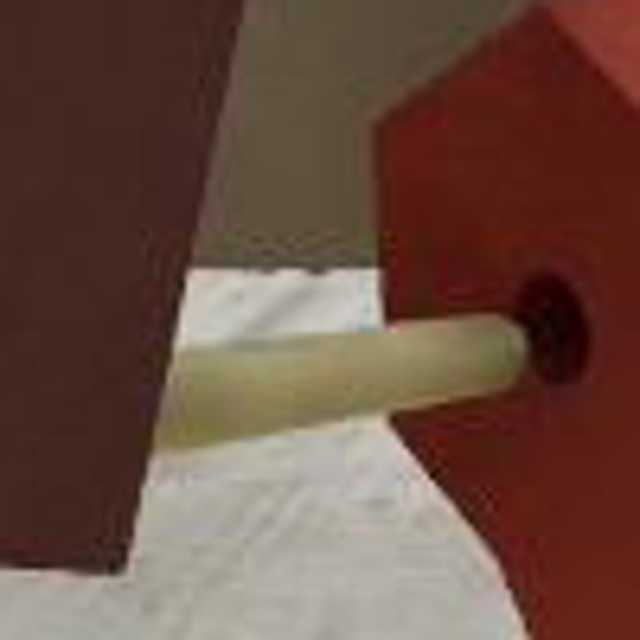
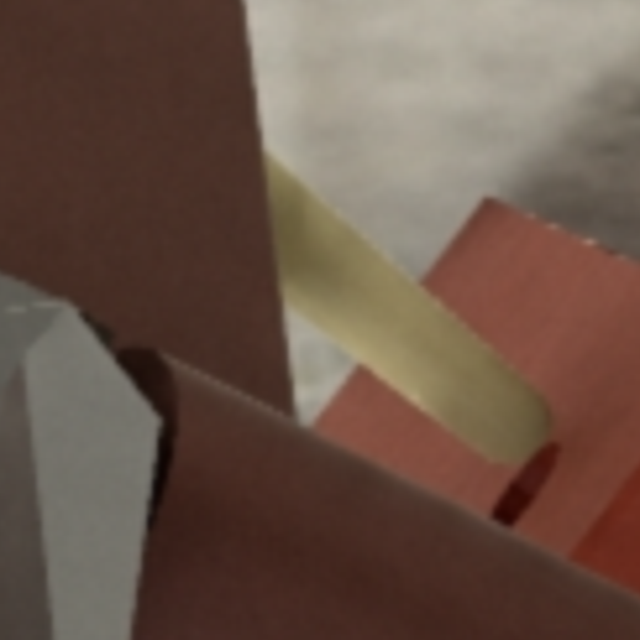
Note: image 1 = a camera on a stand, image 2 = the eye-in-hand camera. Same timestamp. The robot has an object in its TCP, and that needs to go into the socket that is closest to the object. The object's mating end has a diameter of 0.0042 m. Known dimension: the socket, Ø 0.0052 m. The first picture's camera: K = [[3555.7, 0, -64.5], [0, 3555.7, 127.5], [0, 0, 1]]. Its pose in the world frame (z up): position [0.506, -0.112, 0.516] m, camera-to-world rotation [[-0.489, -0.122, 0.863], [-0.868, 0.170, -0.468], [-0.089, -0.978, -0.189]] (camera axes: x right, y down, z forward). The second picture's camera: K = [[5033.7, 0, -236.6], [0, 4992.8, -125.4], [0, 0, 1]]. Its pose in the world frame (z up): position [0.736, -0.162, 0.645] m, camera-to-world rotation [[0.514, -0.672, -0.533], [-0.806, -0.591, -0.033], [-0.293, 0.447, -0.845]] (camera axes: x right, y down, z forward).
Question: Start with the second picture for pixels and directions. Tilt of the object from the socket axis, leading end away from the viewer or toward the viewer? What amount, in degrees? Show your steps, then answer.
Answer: If it were straight, the object would be seen about 77° from end-on
It's seen about 72° from end-on
Its rear end leans 77 - 72 = 5° toward the viewer, so its leading end points away from the viewer
Answer: Away, 5 degrees
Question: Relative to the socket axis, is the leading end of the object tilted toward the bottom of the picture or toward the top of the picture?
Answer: Down
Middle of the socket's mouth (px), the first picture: (551, 328)
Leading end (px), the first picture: (514, 349)
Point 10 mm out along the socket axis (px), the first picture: (367, 374)
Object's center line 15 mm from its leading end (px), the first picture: (214, 394)
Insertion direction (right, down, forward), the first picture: [0.87, -0.17, 0.47]
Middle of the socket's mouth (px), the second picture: (520, 493)
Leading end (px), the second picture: (533, 441)
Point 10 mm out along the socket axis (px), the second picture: (321, 348)
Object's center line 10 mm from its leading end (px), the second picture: (347, 289)
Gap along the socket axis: 0.8 mm
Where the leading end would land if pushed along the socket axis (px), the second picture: (549, 453)
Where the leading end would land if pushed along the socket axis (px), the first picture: (528, 345)
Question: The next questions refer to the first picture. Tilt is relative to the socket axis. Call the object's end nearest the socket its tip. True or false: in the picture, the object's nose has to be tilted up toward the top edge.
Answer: True
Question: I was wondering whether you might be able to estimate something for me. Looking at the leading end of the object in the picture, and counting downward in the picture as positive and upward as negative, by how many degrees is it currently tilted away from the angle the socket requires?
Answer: +5°
